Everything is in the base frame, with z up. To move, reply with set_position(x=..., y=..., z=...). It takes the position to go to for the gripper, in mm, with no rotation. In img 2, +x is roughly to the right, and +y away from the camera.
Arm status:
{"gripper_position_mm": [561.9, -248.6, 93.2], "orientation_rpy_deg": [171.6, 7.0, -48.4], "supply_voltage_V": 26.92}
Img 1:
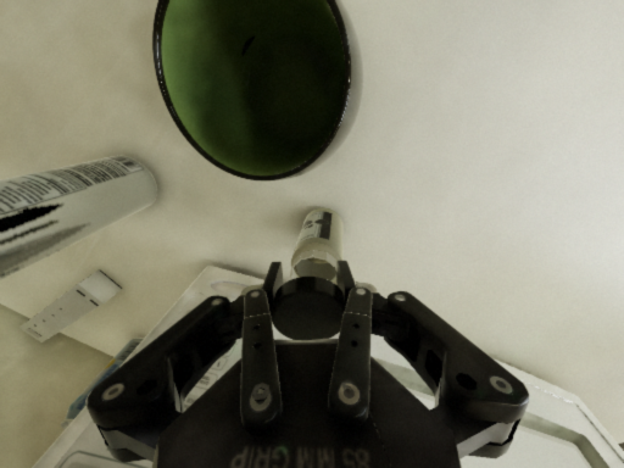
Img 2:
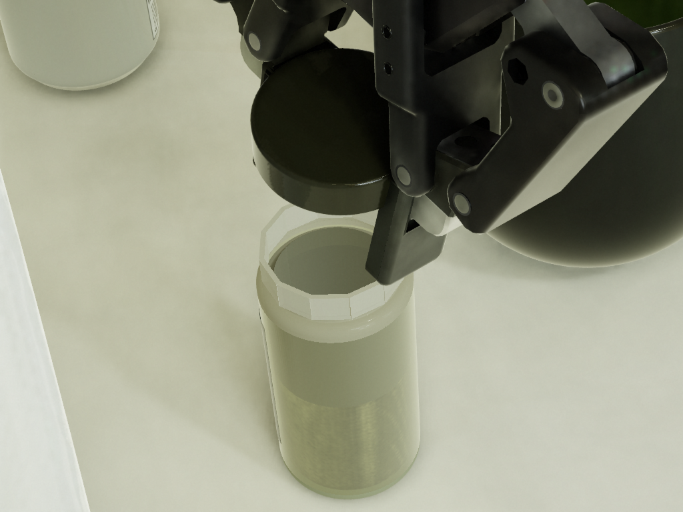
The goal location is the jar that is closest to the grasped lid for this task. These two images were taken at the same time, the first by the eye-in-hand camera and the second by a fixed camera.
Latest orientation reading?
[171.6, 7.0, -48.4]
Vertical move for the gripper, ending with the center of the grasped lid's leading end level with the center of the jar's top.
set_position(x=561.9, y=-248.6, z=60.8)
